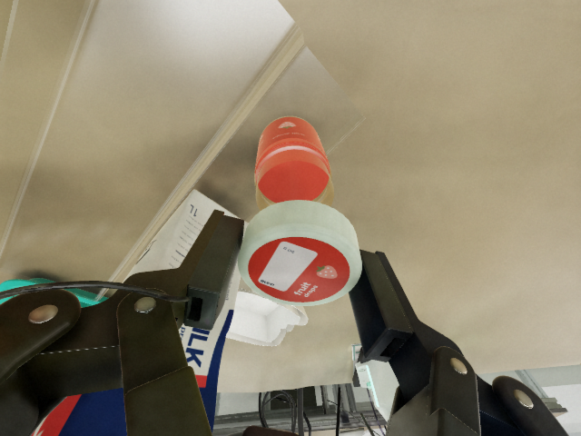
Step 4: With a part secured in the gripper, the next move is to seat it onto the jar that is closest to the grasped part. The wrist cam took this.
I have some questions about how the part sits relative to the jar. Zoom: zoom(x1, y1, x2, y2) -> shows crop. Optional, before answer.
zoom(210, 130, 400, 320)
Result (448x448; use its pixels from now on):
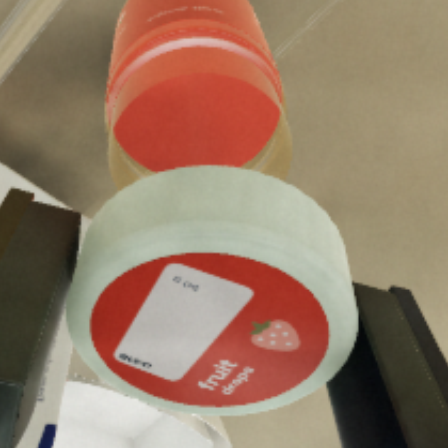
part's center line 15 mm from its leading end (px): (209, 328)
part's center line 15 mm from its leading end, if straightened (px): (218, 328)
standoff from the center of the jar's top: 36 mm
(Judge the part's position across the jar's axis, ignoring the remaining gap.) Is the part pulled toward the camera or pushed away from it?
pushed
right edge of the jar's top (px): (293, 148)
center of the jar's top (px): (200, 160)
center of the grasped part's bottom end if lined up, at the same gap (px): (213, 256)
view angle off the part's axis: 45°
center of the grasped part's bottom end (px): (212, 272)
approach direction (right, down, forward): [-0.06, -0.62, 0.78]
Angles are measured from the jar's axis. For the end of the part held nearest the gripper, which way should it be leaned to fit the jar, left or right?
right
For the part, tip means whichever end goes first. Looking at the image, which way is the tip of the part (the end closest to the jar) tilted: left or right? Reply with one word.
right
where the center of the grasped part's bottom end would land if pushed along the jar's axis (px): (200, 174)
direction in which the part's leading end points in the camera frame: [0.06, -0.63, 0.78]
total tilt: 7°
